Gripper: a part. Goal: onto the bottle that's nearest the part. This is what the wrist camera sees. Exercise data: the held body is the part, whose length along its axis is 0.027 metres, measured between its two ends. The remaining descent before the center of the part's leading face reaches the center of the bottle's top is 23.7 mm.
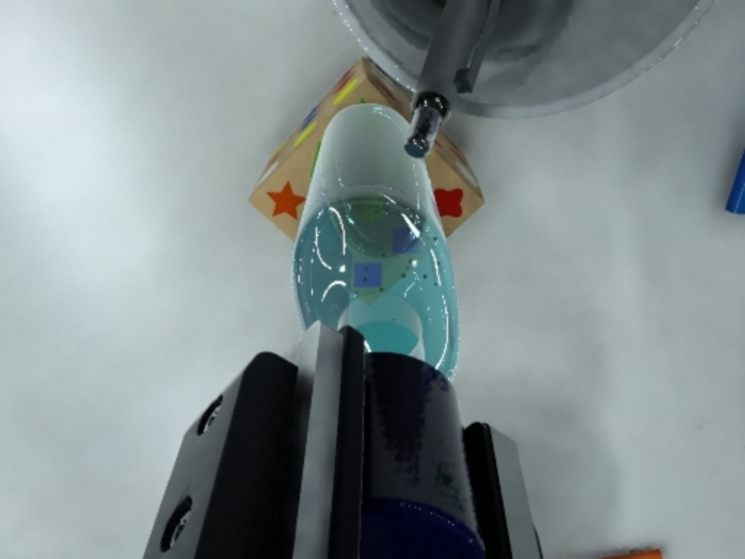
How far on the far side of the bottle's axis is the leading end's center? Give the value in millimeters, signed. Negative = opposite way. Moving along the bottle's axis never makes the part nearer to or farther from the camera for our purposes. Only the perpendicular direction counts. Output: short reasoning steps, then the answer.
Leading end at (380, 412), bottle at (379, 330)
Gap along the axis ≈ 23.7 mm
Pushed straight on, it lands at (378, 331)
Its miss has a component of 1.3 px further from the camera
Scale that way ≈ 4.7 px/mm
Offset = 1.3 / 4.7 = 0.3 mm
=> 0.3

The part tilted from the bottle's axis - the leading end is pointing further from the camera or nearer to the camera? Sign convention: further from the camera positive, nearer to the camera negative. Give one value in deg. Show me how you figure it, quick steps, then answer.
Leading end at (380, 412)
20 mm back along its center line: (381, 527)
If it were straight, that would be at (381, 515)
The difference has a component of 12.5 px further from the camera
At about 5.92 px/mm, that's 12.5 / 5.92 = 2.1 mm
Its tail end leans asin(2.1 / 20) = 6° that way, so its leading end points nearer to the camera
=> -6
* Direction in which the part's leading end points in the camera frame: [0.00, -0.54, 0.84]
